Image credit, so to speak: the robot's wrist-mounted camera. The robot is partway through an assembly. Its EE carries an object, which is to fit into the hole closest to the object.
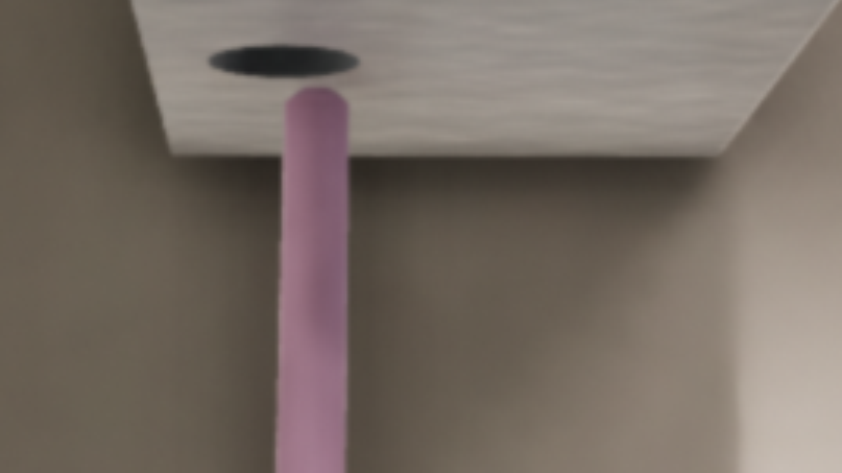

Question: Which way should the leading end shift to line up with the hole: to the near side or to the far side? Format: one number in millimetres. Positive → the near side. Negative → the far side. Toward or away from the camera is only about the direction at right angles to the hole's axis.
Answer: 4

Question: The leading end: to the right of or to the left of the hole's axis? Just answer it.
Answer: Right

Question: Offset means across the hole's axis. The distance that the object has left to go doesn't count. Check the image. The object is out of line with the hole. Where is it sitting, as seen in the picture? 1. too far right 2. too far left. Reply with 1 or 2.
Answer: 1

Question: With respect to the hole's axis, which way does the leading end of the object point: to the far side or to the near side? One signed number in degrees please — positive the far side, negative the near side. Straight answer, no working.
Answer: 10

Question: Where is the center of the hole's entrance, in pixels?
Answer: (284, 61)

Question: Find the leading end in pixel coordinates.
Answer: (317, 94)

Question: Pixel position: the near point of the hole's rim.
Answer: (283, 45)

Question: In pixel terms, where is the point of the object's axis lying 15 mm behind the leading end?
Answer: (313, 309)

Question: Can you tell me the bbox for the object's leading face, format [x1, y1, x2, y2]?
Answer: [284, 82, 349, 106]

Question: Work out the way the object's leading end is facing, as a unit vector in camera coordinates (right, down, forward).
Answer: [0.00, -0.88, 0.48]

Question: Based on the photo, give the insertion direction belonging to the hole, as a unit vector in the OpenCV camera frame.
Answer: [0.00, -0.95, 0.31]

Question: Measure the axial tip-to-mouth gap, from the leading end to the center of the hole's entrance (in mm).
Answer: 1

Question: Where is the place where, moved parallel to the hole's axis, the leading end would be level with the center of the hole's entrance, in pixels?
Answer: (317, 75)
